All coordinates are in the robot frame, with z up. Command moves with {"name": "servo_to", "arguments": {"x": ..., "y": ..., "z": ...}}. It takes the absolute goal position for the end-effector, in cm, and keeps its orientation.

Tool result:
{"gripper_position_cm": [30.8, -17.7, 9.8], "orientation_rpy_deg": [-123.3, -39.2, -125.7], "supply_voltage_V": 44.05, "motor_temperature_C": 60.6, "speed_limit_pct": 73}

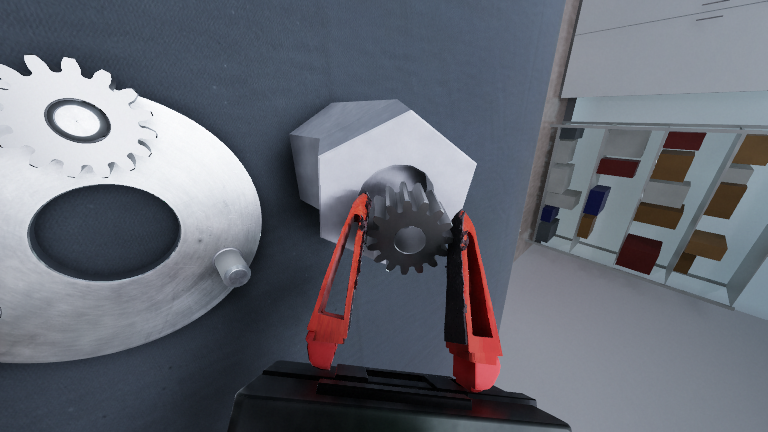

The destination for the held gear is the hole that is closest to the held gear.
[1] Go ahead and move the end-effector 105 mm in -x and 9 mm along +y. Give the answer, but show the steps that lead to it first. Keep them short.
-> Now at [30.8, -17.7, 9.8]
Move by [-10.5, 0.9, 0.0]
x: 30.8 - 10.5 = 20.3
y: -17.7 + 0.9 = -16.8
z: 9.8 + 0.0 = 9.8
Answer: {"name": "servo_to", "arguments": {"x": 20.3, "y": -16.8, "z": 9.8}}
